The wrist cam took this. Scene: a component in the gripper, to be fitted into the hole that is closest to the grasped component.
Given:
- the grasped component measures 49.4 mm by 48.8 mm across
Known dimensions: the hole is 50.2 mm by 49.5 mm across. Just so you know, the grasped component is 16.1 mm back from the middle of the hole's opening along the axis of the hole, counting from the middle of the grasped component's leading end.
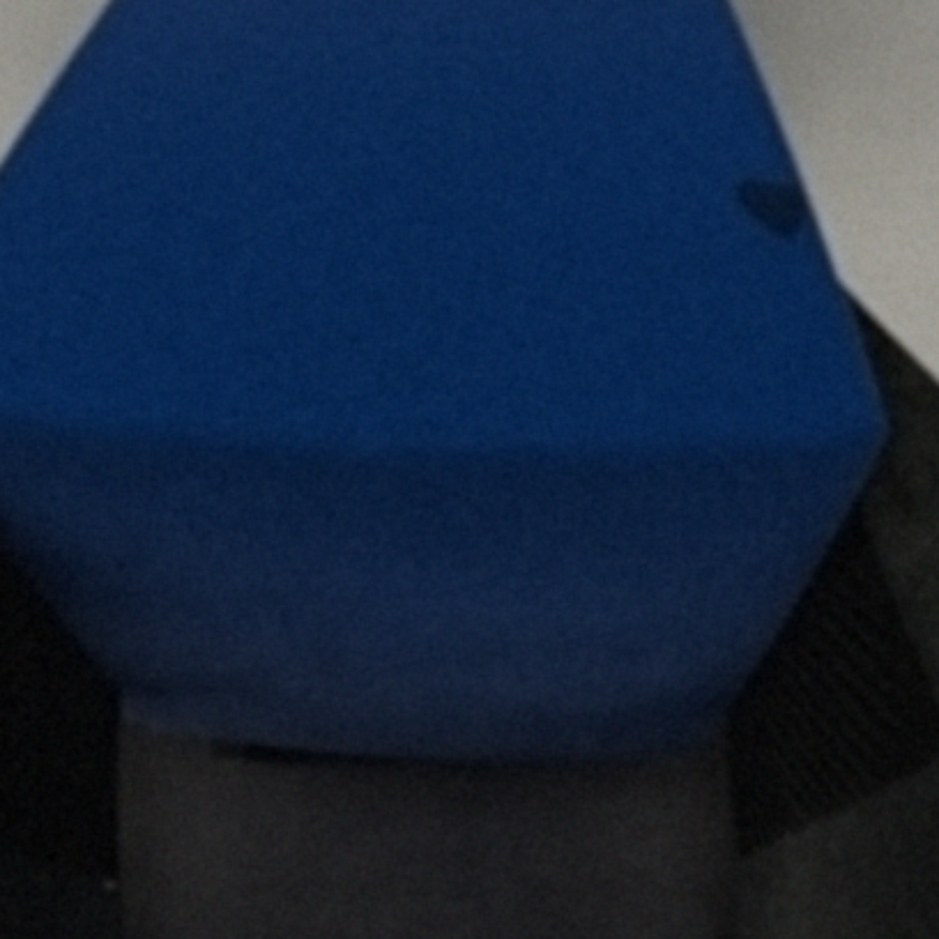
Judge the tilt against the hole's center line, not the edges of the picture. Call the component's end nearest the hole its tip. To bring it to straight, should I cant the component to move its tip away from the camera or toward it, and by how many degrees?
Tip toward the camera, 6°
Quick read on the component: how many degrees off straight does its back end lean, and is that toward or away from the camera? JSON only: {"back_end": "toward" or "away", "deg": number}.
{"back_end": "toward", "deg": 6}
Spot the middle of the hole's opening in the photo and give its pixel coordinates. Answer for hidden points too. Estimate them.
[452, 565]
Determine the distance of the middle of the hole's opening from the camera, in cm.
11.1 cm
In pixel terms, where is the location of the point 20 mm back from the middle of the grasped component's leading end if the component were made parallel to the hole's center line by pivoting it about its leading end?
[414, 381]
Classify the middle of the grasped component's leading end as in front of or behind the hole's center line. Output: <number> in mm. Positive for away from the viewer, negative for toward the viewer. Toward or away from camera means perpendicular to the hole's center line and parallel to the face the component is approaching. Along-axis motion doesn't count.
-5.2
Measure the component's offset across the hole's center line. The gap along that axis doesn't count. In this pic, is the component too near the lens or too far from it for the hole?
Too near
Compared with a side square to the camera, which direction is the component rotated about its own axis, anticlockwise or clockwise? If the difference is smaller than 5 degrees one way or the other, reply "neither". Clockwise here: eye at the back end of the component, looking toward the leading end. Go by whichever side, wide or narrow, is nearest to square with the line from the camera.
clockwise
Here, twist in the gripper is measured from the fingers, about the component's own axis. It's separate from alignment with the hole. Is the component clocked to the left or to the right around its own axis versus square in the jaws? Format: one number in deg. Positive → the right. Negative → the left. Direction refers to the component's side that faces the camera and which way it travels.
-7
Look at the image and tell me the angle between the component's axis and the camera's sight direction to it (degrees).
30
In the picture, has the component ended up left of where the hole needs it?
Yes
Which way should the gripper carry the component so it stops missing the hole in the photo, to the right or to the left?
It should carry it to the right.
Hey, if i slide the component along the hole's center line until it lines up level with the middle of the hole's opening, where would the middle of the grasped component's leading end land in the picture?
[437, 604]
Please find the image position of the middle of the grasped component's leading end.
[429, 521]
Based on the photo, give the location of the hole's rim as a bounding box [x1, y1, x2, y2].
[208, 396, 705, 758]
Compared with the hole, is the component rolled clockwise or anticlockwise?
clockwise
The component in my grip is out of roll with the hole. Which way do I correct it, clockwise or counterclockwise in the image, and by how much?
Counterclockwise, by 4°.
